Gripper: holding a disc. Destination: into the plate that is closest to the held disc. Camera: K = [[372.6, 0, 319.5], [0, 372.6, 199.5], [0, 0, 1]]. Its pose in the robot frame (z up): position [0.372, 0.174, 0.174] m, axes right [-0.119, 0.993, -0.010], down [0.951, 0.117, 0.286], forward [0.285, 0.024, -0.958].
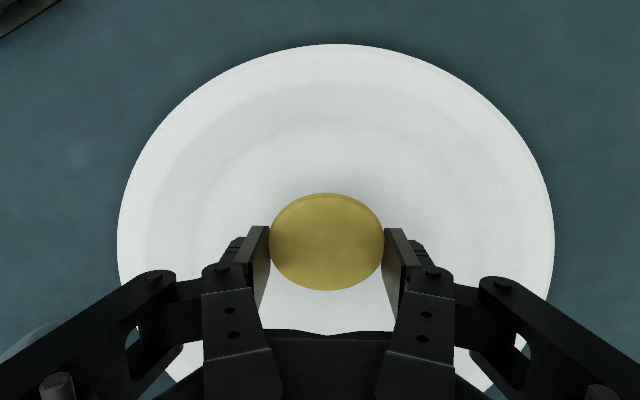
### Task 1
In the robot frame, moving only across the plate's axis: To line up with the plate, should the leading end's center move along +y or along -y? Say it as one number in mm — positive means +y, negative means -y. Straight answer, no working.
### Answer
+6.7
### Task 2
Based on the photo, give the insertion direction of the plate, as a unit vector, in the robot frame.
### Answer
[0.00, 0.00, -1.00]
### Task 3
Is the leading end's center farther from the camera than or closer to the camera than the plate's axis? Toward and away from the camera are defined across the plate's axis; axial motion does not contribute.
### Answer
closer
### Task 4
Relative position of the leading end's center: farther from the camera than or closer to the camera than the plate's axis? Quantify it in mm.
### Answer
22.7 mm closer
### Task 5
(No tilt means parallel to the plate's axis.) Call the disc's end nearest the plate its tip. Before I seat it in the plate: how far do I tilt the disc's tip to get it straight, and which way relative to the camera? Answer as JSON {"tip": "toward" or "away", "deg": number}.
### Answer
{"tip": "away", "deg": 14.8}
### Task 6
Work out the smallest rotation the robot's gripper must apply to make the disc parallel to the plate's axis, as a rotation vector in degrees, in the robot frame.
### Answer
[1, -15, 0]
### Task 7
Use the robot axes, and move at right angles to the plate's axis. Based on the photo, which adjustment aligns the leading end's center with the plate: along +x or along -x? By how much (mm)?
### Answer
21.9 mm +x
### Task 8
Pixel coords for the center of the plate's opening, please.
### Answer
(334,279)
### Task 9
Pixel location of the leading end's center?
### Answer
(326,240)
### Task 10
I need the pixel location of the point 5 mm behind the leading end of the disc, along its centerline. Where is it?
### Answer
(326,248)
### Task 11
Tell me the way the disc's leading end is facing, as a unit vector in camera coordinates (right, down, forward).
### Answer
[0.02, -0.52, 0.85]
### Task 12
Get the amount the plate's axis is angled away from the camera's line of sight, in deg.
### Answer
28.7
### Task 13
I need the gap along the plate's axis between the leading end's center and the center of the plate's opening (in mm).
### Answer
7.5
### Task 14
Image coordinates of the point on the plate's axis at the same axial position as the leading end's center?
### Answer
(335,287)
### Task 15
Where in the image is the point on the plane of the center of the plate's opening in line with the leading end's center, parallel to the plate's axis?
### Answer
(326,234)
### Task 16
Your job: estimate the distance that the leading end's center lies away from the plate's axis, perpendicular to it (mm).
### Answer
22.9
